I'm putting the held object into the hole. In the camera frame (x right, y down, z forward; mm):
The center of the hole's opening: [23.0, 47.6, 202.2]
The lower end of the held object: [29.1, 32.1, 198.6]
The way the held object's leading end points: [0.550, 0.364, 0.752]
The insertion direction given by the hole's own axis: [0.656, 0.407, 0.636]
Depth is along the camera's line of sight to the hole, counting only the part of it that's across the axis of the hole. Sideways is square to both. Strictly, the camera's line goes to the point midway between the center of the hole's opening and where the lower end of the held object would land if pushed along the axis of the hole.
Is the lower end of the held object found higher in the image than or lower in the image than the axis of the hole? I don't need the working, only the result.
Higher
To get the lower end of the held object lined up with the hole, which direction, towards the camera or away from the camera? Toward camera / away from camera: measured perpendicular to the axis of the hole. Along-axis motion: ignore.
Away
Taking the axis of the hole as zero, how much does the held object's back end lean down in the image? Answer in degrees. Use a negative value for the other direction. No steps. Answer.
0
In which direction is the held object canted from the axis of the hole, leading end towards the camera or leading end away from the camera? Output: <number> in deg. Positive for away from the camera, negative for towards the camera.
9
